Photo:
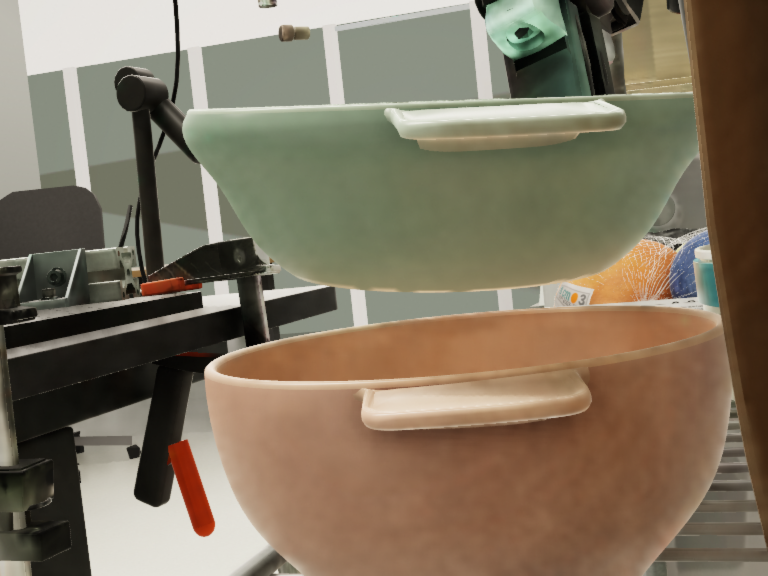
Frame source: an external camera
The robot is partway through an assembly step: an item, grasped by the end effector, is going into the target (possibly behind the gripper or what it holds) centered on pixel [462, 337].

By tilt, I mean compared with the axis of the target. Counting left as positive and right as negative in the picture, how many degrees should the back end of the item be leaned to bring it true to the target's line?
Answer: 4°
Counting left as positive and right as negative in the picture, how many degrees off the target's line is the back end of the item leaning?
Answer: -4°
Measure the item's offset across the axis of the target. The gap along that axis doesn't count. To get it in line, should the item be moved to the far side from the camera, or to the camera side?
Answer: To the camera side, 5.6 mm.
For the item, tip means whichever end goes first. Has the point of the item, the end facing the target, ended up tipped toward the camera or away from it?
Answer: Away from it
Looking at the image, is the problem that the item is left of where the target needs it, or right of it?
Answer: It's left of it.
